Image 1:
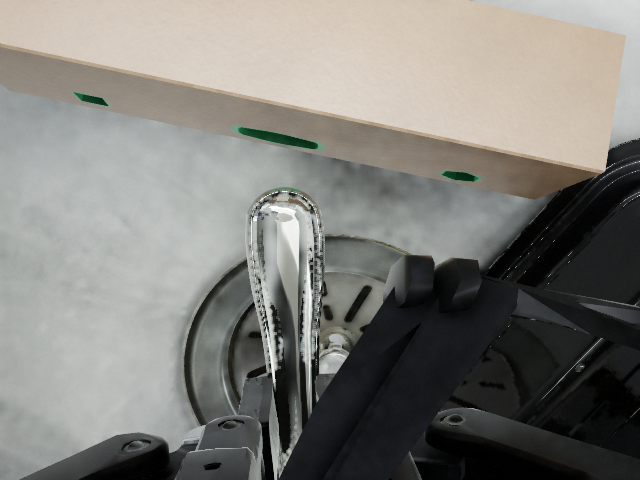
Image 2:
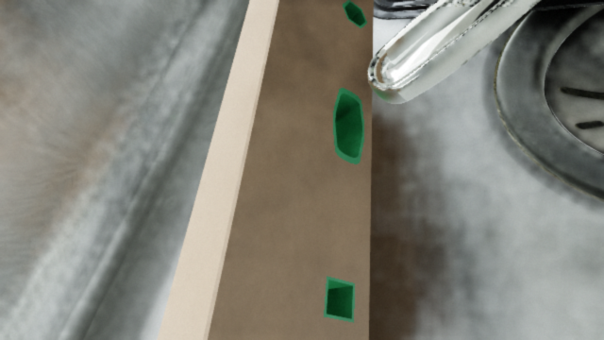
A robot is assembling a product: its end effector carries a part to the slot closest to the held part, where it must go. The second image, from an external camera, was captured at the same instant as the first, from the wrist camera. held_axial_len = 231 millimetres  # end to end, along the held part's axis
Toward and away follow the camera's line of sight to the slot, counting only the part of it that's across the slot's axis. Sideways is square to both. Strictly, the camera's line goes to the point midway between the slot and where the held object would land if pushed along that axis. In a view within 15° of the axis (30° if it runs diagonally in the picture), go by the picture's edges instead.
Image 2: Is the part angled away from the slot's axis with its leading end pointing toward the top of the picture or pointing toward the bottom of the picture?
down
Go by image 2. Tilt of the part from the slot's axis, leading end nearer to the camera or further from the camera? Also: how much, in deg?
nearer, 17°
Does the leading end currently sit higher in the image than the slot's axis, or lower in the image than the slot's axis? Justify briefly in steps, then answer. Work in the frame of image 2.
Leading end at (373, 88), slot at (349, 124)
Gap along the axis ≈ 13.0 mm
Pushed straight in, it lands at (343, 111)
Its miss has a component of 14.5 px toward the top of the picture
Scale that way ≈ 3.31 px/mm
Offset = 14.5 / 3.31 = 4.4 mm
Final answer: higher
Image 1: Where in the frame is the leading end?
(282, 186)
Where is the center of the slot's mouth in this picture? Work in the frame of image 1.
(278, 138)
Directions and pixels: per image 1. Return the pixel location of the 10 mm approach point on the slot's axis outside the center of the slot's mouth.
(270, 174)
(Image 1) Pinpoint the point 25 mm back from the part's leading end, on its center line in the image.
(287, 281)
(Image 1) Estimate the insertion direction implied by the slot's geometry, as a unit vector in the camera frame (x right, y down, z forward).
[0.19, -0.98, 0.10]
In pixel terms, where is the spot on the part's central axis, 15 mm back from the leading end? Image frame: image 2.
(421, 52)
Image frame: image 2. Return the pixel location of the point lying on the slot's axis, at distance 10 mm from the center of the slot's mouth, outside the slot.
(372, 108)
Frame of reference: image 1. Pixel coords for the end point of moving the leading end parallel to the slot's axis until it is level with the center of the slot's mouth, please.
(292, 138)
